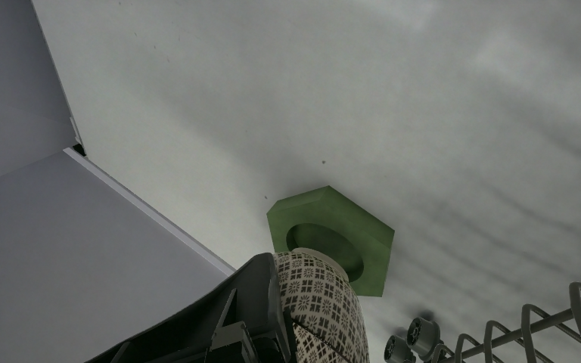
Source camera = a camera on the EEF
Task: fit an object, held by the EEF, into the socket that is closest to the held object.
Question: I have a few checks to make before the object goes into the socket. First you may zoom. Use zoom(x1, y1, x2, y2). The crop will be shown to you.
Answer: zoom(270, 153, 480, 363)
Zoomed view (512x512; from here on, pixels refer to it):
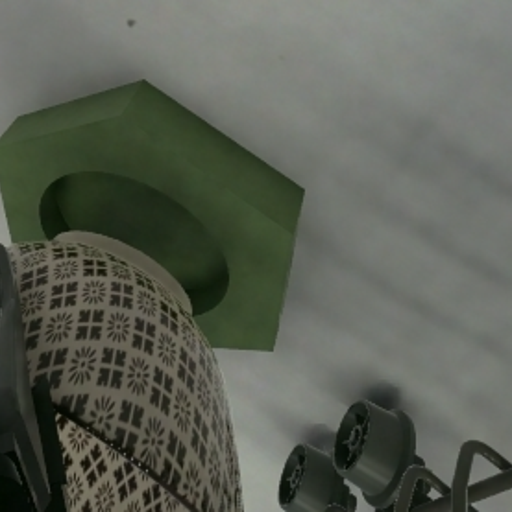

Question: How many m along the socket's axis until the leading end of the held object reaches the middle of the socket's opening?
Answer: 0.0208 m

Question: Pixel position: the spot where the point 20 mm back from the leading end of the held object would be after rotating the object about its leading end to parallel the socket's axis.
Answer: [94, 327]

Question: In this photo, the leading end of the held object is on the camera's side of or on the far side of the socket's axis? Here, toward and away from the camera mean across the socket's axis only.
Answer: camera's side

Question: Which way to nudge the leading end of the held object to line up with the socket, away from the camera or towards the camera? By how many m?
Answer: 0.0107 m away

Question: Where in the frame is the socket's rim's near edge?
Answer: [156, 189]

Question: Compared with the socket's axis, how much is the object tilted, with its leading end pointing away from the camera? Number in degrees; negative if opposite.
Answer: -6

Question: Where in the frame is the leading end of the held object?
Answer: [118, 279]

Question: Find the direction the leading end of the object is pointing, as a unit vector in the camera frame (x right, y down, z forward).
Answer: [0.47, -0.62, 0.63]

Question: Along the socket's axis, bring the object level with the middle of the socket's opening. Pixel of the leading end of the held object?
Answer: [139, 236]

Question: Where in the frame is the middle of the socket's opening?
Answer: [127, 248]
